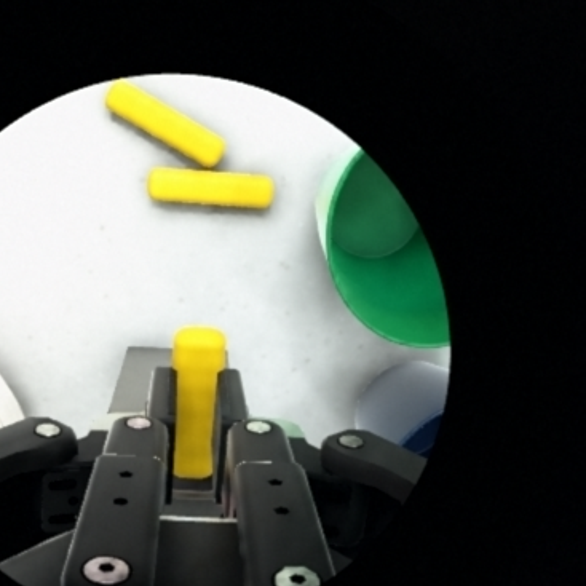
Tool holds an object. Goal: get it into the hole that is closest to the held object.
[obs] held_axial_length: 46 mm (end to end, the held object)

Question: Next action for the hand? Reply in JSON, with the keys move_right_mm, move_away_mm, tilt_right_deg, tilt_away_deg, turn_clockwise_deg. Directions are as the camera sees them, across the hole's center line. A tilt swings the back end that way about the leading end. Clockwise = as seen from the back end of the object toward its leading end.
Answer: {"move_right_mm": 0.6, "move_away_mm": 1.6, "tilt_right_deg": -1, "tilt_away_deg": 8, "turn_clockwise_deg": 0}
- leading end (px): (190, 472)
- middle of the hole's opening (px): (192, 481)
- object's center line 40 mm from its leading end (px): (199, 348)
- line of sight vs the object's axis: 53°
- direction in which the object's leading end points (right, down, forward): [-0.05, 0.96, 0.27]
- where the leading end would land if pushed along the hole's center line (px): (190, 483)
